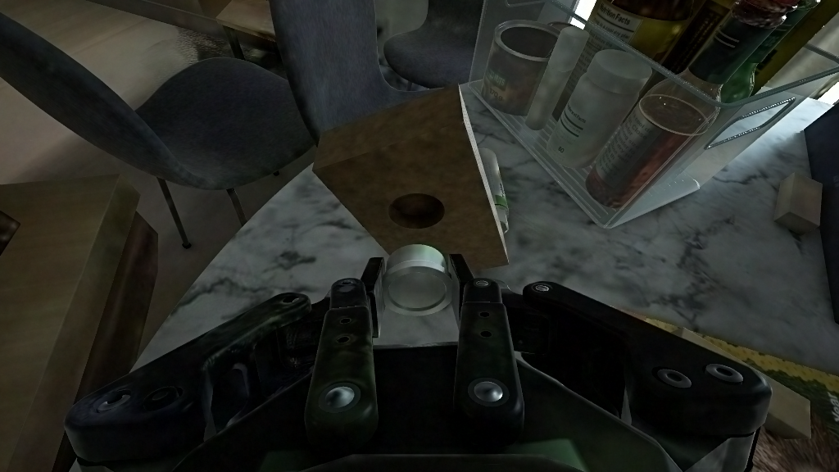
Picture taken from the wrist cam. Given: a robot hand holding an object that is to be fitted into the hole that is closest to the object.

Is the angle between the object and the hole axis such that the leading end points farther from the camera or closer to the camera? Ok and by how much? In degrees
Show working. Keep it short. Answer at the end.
Leading end at (416, 266)
10 mm back along its center line: (416, 281)
If it were straight, that would be at (416, 284)
The difference has a component of 2.6 px closer to the camera
At about 0.94 px/mm, that's 2.6 / 0.94 = 2.8 mm
Its tail end leans asin(2.8 / 10) = 16° that way, so its leading end points farther from the camera
Final answer: 16° farther
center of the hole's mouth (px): (416, 212)
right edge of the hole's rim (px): (444, 212)
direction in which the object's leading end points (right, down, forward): [-0.04, -0.64, 0.77]
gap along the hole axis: 33.2 mm
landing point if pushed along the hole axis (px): (415, 212)
